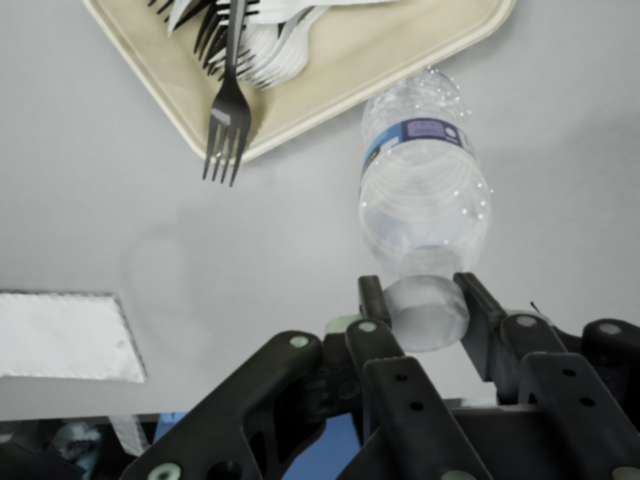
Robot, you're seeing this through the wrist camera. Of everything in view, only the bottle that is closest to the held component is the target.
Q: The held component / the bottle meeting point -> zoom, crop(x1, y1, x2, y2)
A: crop(340, 220, 500, 380)
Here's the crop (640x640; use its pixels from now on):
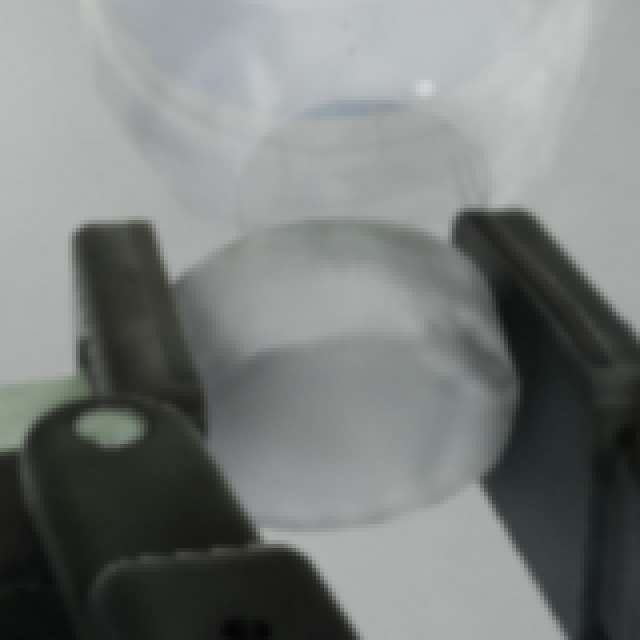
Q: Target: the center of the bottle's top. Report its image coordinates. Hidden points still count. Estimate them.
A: [368, 259]
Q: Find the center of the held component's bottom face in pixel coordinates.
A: [315, 323]
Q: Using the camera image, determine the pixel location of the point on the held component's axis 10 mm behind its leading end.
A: [336, 420]
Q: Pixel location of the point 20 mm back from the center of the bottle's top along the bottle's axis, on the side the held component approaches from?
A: [386, 408]
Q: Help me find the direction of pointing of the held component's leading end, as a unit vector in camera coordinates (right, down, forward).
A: [-0.02, -0.71, 0.71]
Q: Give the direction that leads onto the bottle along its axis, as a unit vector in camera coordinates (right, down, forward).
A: [0.12, -0.56, 0.82]
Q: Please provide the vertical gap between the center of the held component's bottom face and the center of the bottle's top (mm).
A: 17
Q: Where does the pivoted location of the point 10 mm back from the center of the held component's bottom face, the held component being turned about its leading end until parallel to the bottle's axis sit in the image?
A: [321, 405]
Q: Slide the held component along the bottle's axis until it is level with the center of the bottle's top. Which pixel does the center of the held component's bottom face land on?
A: [306, 203]
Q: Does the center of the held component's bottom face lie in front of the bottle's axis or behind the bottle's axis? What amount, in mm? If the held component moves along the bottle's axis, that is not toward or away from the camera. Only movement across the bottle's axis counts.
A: 7 mm in front
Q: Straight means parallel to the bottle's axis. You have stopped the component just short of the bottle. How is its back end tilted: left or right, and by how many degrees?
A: Right, 5.9°
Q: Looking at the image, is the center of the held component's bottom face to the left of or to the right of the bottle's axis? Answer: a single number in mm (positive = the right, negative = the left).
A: -5
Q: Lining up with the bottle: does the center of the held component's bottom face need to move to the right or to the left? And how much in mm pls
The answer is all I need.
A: 5 mm right
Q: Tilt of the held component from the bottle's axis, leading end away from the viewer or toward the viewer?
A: toward
